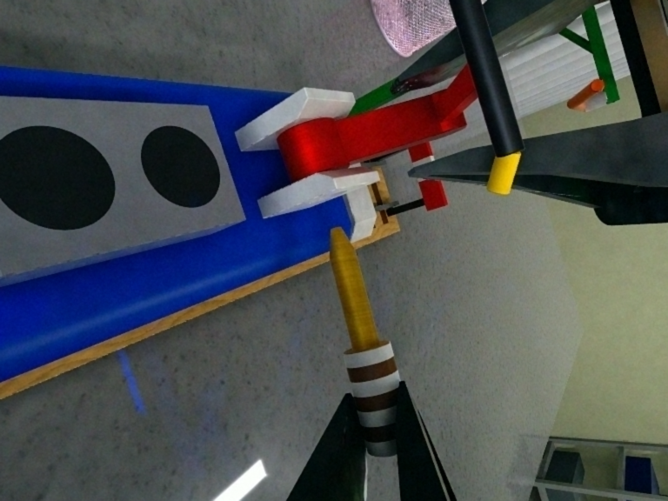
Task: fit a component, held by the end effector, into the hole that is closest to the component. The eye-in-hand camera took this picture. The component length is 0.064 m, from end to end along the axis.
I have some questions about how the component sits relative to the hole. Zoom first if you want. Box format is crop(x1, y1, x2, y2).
crop(240, 180, 400, 340)
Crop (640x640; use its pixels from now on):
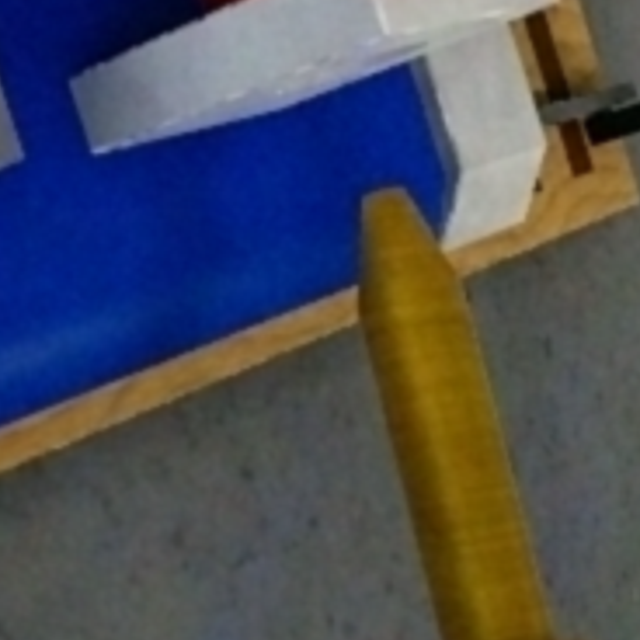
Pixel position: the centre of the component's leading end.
(383, 193)
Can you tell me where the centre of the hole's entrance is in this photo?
(352, 66)
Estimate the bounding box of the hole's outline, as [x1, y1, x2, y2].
[286, 45, 418, 86]
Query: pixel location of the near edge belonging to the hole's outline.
(351, 61)
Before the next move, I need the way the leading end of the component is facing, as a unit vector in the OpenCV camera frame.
[-0.25, -0.96, 0.12]
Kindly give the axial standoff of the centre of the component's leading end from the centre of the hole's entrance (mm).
9 mm
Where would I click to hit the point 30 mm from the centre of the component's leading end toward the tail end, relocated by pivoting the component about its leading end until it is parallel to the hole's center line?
(498, 574)
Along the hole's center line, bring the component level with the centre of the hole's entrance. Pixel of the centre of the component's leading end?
(345, 69)
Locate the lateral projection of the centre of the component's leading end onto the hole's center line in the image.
(390, 191)
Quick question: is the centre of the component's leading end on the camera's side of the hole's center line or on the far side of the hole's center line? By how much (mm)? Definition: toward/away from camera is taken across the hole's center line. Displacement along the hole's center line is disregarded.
Unclear from this view: probably between 13 mm to the camera's side and 4 mm to the far side. I'd look again from closer, or from another side.
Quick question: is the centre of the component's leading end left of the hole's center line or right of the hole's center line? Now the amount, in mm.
Left, 1 mm
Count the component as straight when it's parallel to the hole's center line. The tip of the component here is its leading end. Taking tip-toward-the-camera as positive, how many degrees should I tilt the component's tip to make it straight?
11 degrees
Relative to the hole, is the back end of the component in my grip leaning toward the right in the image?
No
